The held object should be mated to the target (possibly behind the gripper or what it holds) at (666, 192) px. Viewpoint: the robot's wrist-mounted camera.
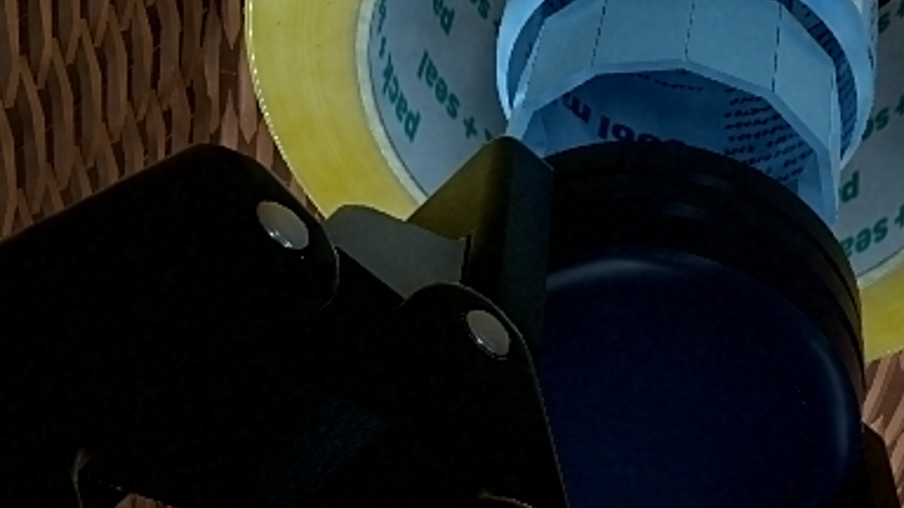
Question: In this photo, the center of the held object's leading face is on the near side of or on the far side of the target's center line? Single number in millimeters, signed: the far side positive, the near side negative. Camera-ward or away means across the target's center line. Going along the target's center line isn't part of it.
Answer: 0.1

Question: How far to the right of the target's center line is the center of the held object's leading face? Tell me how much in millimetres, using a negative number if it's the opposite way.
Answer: 0.3

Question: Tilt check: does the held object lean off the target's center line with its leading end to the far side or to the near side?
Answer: far side

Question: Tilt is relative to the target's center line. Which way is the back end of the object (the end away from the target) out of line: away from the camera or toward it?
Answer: Toward it
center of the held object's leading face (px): [650, 314]
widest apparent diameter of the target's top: 339 px
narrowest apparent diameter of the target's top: 247 px
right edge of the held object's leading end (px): [858, 347]
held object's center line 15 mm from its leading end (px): [635, 407]
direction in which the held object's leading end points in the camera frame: [0.08, -0.54, 0.84]
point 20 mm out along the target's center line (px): [647, 318]
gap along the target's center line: 19.2 mm
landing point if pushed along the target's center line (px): [669, 193]
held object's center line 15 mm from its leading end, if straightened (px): [633, 423]
